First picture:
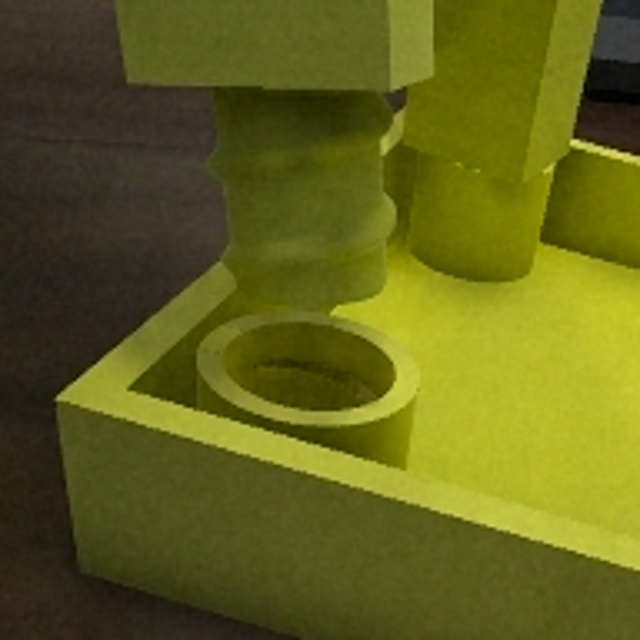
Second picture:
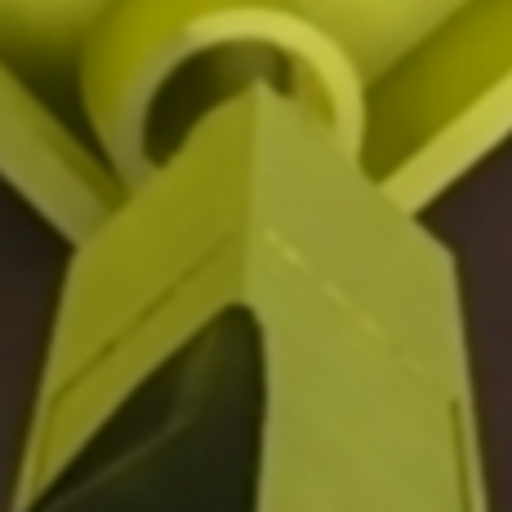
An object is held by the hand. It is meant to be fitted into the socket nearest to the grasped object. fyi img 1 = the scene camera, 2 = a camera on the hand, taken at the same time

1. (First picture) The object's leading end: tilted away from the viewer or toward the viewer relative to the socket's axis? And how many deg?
12 deg toward
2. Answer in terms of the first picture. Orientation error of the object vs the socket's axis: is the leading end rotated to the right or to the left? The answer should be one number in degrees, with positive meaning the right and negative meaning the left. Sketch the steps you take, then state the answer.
Leading end at (311, 288)
30 mm back along its center line: (291, 35)
If it were straight, that would be at (326, 47)
The difference has a component of 36.4 px to the left
At about 8.72 px/mm, that's 36.4 / 8.72 = 4.2 mm
Its rear end leans asin(4.2 / 30) = 8° that way, so its leading end points to the right
Answer: +8
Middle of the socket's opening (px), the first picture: (311, 364)
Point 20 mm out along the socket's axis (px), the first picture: (319, 231)
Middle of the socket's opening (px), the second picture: (239, 131)
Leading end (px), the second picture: (263, 170)
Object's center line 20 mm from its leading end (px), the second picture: (260, 237)
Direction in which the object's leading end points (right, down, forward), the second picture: [0.08, -0.45, 0.89]
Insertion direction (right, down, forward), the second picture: [-0.17, -0.43, 0.89]
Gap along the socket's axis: 12.1 mm
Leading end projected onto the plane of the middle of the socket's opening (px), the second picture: (241, 136)
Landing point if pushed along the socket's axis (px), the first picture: (307, 365)
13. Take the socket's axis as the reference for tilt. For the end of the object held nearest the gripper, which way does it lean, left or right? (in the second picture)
left
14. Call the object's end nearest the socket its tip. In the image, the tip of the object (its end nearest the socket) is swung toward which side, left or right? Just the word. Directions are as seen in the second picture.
right
